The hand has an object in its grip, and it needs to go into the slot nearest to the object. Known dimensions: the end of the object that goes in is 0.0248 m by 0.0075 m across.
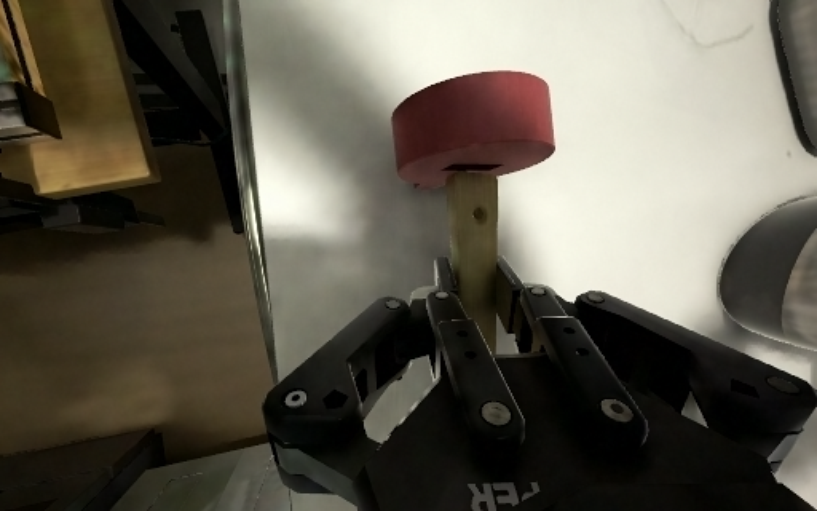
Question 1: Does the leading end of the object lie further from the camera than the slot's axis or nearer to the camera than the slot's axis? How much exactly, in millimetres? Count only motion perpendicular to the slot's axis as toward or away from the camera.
Unclear from this view: somewhere between 5.0 mm nearer and 10.0 mm further. I'd look again from closer, or from another side.
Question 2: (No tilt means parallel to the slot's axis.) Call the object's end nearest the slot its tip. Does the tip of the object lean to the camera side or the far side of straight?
It leans to the far side, by 3°.
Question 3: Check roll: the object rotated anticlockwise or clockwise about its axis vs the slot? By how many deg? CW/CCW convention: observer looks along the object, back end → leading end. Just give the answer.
1 degree clockwise
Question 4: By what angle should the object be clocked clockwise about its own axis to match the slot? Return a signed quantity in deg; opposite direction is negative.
-1
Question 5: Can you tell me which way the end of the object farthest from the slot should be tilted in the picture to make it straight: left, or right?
Right
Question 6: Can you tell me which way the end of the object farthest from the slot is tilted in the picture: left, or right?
Left
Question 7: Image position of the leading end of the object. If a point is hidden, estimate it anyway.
[471, 174]
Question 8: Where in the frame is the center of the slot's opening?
[472, 167]
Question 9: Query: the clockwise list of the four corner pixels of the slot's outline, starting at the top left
[439, 170], [452, 163], [505, 164], [490, 170]
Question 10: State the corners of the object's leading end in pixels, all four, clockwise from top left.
[446, 174], [455, 169], [497, 173], [486, 178]
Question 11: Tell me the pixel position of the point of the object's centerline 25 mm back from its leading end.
[474, 227]
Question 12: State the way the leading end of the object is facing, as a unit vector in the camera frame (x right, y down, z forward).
[-0.04, -1.00, 0.03]
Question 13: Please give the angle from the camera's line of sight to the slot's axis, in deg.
78
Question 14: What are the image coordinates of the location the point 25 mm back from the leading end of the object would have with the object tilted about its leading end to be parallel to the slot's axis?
[477, 227]
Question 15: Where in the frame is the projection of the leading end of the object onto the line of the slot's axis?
[473, 172]
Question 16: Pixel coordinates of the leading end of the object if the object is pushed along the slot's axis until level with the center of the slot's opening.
[471, 169]
